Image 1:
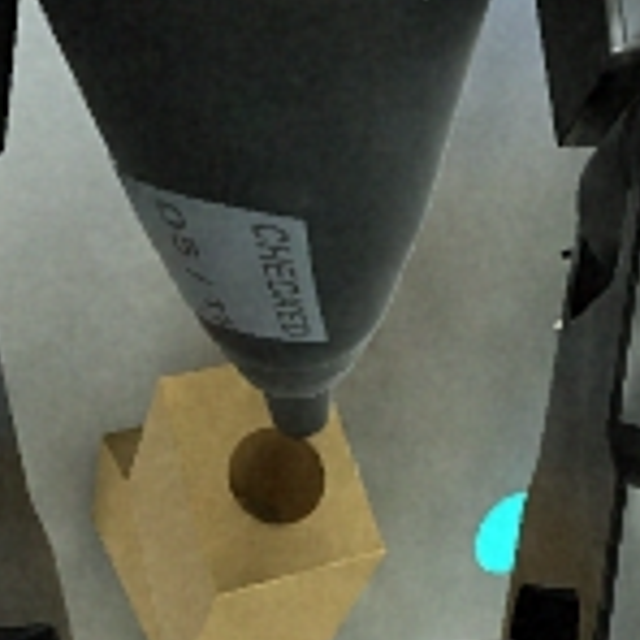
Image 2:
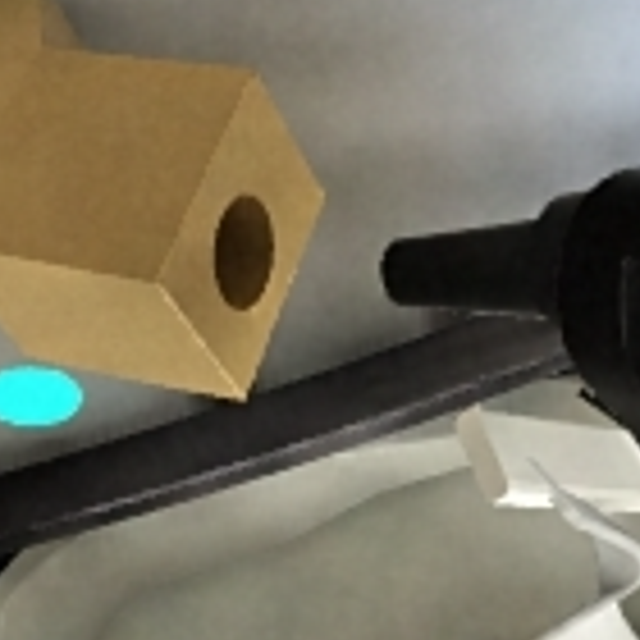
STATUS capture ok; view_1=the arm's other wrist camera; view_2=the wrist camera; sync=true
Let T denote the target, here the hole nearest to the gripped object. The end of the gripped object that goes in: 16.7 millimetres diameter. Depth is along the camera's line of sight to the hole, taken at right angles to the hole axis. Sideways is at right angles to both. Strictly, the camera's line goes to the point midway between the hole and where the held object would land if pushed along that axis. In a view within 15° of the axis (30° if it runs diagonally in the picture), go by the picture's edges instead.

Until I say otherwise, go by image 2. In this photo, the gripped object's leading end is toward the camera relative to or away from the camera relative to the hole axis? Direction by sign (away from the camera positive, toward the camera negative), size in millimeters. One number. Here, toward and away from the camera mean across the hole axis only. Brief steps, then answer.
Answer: Image 2: leading end at (403, 272), hole at (244, 252)
Image 1: leading end at (300, 408), hole at (277, 474)
Let g be the gap along the axis, d the offset away from image 2's camera, and s the offset downward in image 2
s ≈ 0.1 mm
In image 2 it looks 22.8 mm out along the axis: 0.86 g + 0.5 d = 22.8
In image 1 it looks 10.6 mm out along the axis: 0.49 g + 0.84 d - 0.25 s = 10.6
Solving: g = 29.0 mm, d = -4.3 mm
Answer: -4.3

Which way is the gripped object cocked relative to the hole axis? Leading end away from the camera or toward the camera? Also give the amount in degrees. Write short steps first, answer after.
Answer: If it were straight, the gripped object would be seen about 65° from end-on
It's seen about 50° from end-on
Its tail end leans 65 - 50 = 15° toward the camera, so its leading end points away from the camera
Answer: away, 15°

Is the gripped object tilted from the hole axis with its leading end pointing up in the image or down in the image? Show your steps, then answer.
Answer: Leading end at (403, 272)
10 mm back along its center line: (458, 271)
If it were straight, that would be at (468, 279)
The difference has a component of 7.0 px up in the image
At about 6.96 px/mm, that's 7.0 / 6.96 = 1.0 mm
Its tail end leans asin(1.0 / 10) = 6° that way, so its leading end points down in the image
Answer: down

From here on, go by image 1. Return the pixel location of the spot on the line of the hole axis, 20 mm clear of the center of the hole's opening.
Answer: (302, 418)

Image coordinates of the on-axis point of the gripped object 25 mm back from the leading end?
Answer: (296, 345)

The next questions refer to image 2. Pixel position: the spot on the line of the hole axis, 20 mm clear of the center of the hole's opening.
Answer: (361, 267)

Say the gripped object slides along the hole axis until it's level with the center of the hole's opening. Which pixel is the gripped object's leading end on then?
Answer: (231, 251)

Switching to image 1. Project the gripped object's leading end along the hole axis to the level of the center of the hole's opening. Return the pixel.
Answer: (263, 490)

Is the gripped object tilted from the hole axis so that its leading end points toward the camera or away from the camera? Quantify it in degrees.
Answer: away, 13°

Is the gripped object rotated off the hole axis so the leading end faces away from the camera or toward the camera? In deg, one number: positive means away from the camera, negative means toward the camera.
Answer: 13
